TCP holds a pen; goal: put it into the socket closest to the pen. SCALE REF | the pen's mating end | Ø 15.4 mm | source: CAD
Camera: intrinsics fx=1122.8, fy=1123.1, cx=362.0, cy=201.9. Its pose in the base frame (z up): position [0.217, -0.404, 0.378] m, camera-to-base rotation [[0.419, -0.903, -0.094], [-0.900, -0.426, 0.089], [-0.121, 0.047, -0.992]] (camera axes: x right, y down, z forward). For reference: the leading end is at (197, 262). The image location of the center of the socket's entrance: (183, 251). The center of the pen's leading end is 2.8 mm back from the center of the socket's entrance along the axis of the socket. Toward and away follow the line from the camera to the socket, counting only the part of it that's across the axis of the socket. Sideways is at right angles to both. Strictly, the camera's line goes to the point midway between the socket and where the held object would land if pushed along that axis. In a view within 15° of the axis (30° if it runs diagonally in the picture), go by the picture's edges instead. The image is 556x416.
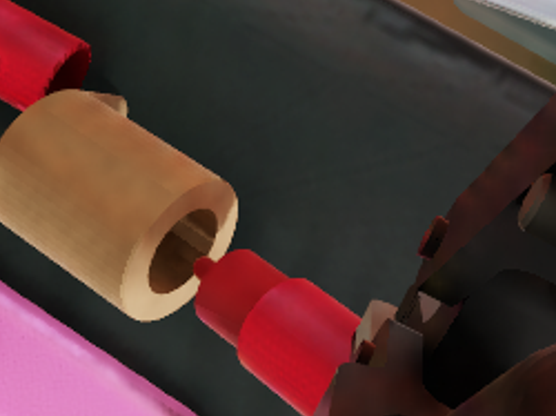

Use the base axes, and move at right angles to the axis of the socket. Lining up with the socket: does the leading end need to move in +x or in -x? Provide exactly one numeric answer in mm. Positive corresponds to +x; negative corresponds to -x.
0.7

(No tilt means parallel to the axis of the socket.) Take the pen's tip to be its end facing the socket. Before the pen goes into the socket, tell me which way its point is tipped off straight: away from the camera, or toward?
Away

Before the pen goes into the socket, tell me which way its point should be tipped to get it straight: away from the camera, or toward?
Toward

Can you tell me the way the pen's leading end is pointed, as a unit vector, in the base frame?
[0.06, 0.87, -0.48]

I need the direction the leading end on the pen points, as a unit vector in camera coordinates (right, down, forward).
[-0.70, -0.45, 0.55]

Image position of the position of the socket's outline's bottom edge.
(154, 293)

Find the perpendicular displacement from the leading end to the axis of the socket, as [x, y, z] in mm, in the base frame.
[0.7, 0.4, 1.4]

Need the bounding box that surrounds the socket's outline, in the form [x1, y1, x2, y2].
[148, 208, 217, 294]

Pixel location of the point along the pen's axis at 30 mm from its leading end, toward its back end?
(307, 347)

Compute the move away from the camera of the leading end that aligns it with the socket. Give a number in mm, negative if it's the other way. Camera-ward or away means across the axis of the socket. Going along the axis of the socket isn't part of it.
-1.6

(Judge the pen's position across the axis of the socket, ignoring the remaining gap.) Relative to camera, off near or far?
Far

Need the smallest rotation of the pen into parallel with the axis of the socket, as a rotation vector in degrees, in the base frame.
[11, -1, 0]

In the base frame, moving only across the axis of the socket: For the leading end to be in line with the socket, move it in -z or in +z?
+z

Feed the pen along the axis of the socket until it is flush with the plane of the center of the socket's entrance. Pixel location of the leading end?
(186, 255)

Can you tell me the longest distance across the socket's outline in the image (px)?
100 px

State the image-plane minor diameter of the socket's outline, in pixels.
47 px
